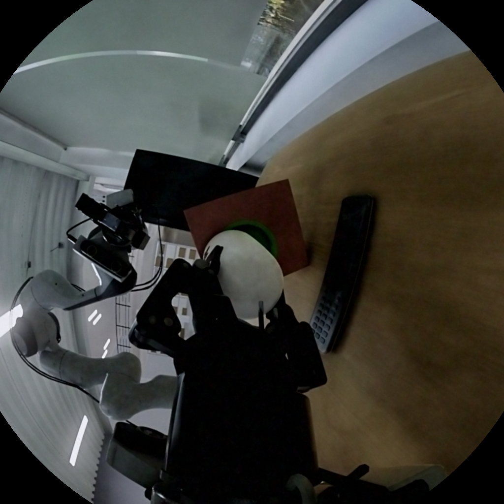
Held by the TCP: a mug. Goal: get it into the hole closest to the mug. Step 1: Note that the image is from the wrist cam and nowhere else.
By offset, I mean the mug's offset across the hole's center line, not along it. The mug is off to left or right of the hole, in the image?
Left

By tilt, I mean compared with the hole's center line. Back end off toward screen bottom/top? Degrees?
Toward screen bottom, 2°

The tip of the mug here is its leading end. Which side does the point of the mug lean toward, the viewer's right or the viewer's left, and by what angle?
The viewer's right, 2°

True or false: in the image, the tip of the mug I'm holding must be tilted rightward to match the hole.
False

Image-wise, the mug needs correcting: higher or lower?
Higher

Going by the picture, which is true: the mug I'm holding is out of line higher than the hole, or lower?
lower
